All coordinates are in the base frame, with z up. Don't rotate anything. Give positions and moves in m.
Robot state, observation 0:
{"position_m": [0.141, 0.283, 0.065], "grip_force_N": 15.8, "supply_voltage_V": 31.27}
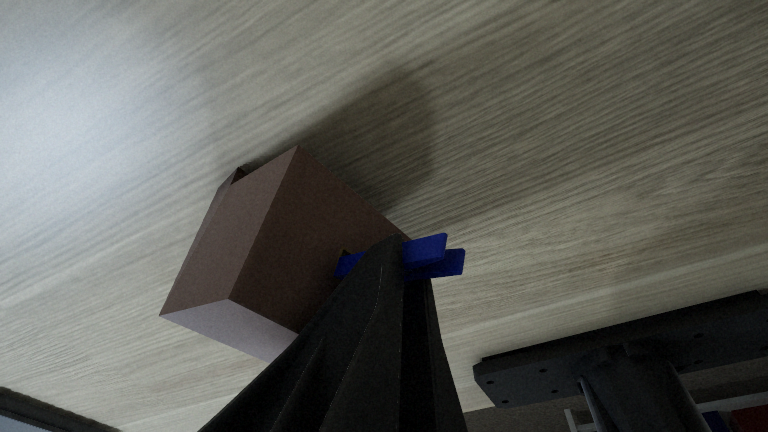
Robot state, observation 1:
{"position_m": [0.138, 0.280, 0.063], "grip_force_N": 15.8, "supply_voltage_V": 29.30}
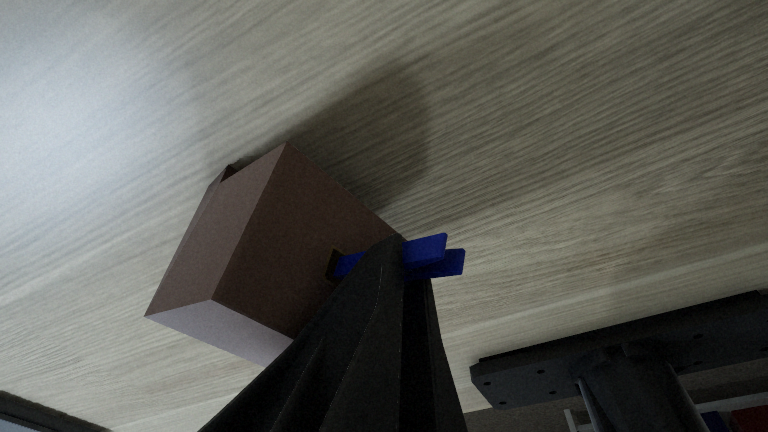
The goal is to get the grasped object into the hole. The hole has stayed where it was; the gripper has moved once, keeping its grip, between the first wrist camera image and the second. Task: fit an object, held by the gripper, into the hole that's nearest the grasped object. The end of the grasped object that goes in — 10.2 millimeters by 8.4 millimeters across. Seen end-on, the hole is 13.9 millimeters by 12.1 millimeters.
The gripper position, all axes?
[0.138, 0.280, 0.063]

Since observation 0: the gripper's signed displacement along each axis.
[-0.003, -0.003, -0.002]
